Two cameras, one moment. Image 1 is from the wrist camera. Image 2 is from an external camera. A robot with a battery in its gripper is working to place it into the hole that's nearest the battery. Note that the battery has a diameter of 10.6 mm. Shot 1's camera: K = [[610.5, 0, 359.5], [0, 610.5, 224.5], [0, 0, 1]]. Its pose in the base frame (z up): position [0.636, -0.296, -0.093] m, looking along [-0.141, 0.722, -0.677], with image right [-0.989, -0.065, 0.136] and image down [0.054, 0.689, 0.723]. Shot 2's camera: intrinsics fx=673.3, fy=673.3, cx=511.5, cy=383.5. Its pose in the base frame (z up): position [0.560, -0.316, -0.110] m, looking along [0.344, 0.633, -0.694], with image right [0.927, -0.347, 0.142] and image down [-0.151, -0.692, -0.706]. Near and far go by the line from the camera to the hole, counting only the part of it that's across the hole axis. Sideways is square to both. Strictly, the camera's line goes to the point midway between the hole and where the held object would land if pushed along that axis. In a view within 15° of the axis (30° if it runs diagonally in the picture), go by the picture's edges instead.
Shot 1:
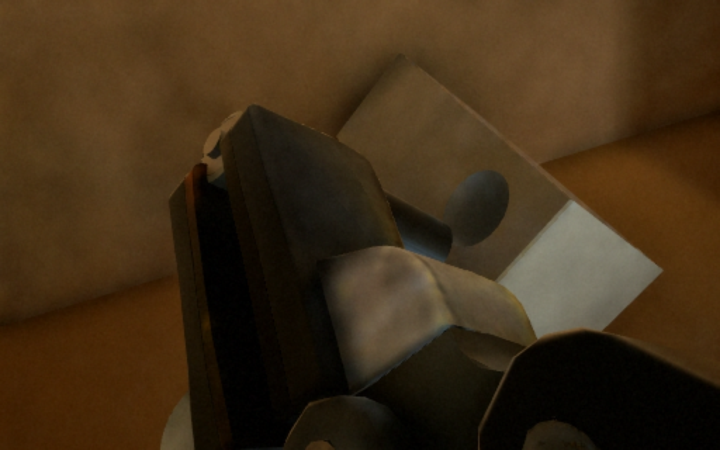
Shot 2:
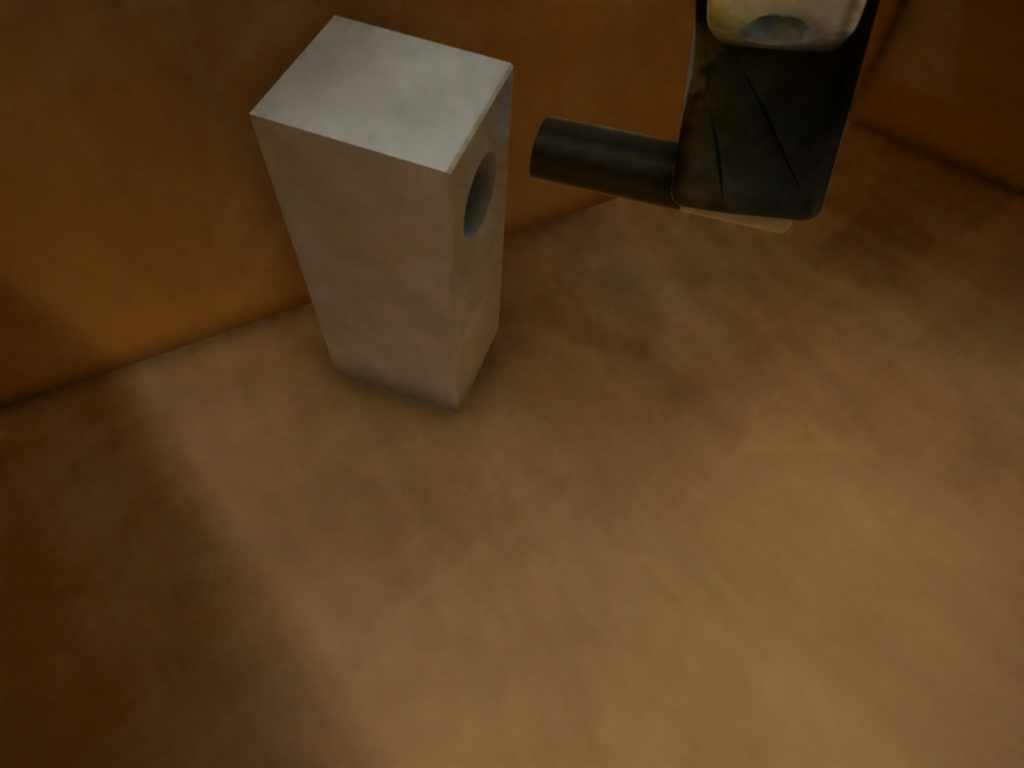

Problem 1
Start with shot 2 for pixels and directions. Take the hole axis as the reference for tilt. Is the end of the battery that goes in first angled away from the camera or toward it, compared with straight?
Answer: away
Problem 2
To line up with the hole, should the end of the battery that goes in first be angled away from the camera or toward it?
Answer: toward
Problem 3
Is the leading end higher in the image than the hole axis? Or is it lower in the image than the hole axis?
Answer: higher
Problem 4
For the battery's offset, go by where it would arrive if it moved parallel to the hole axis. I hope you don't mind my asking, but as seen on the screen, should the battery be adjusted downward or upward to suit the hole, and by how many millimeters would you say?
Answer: Downward, 10.4 mm
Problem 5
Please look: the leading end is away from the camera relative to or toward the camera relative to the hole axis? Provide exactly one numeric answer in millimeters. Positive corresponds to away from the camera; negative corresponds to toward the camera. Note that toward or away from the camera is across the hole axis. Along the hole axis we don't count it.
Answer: 2.8
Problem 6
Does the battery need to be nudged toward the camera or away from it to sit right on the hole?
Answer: Toward it
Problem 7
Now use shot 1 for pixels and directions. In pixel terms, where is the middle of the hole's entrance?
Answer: (474, 208)
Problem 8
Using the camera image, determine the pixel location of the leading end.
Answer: (430, 249)
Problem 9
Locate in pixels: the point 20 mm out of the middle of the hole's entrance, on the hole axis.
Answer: (398, 158)
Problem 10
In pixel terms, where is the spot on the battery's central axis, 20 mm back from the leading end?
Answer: (347, 207)
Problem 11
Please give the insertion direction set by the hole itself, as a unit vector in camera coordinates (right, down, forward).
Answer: [0.73, 0.39, 0.56]
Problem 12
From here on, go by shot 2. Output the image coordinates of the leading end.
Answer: (537, 146)
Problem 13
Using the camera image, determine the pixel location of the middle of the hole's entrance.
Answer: (480, 196)
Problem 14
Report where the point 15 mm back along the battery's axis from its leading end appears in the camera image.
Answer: (623, 165)
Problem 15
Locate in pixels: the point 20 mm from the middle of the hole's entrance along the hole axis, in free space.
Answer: (592, 230)
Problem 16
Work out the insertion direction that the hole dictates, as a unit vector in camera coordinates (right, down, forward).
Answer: [-0.94, -0.32, 0.13]
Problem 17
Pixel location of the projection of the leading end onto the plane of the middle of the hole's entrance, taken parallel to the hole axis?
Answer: (500, 136)
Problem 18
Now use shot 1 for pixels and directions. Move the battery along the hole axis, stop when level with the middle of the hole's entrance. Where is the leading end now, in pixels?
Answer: (455, 262)
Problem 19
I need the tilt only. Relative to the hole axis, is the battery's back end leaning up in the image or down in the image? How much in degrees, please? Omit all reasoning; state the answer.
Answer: down, 1°
